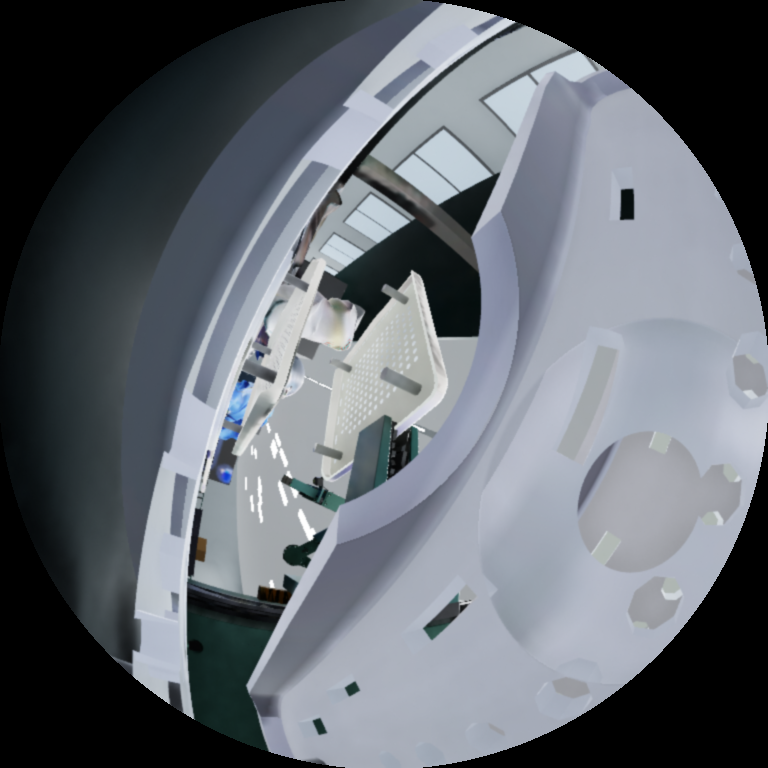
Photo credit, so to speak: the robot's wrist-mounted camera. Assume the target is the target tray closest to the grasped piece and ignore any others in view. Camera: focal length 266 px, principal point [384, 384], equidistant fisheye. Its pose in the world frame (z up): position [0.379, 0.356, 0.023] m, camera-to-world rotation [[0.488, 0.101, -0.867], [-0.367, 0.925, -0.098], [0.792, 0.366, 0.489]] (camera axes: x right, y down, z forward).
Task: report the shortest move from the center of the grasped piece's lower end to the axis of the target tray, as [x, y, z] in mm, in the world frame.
[-34.2, 14.6, 0.0]

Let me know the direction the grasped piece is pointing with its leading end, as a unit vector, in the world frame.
[-0.09, -0.01, -1.00]

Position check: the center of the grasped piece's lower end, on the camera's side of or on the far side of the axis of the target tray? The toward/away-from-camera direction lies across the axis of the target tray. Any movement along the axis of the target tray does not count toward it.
camera's side

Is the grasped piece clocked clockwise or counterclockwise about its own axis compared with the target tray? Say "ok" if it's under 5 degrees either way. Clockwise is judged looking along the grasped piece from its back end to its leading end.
clockwise

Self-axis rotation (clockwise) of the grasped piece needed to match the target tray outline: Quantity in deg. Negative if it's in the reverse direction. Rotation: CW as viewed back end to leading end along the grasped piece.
-6.2

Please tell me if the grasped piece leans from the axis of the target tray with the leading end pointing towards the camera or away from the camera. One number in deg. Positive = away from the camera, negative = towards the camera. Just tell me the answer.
5.3

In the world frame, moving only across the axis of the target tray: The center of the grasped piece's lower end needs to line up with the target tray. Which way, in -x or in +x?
-x

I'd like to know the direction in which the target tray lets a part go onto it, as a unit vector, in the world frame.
[0.00, 0.00, -1.00]

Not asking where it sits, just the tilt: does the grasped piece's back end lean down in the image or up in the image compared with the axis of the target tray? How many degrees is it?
0.0 degrees

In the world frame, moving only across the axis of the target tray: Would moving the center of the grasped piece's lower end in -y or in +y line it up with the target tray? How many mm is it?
14.6 mm +y
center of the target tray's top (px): [277, 360]
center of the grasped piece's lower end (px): [348, 364]
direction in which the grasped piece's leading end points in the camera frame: [-0.83, -0.38, -0.41]
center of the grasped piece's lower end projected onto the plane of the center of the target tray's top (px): [293, 339]
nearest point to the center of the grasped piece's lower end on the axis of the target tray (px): [324, 381]
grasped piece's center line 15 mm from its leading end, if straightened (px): [368, 373]
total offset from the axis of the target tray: 37.2 mm
